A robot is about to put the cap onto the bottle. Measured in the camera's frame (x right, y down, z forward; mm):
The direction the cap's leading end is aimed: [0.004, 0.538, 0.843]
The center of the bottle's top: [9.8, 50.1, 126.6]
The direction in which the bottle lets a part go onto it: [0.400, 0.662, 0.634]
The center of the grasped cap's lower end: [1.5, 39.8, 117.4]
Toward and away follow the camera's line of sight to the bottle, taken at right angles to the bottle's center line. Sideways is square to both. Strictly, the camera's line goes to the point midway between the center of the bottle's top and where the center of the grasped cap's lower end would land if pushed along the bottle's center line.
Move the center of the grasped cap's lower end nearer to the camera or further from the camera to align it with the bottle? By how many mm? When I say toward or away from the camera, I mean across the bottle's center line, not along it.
Nearer, 1.6 mm
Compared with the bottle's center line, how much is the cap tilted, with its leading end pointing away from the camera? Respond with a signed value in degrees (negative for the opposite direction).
25
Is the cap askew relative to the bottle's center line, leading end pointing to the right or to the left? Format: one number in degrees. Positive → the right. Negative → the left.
-10
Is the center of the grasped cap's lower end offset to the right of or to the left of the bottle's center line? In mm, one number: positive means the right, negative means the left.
-1.4
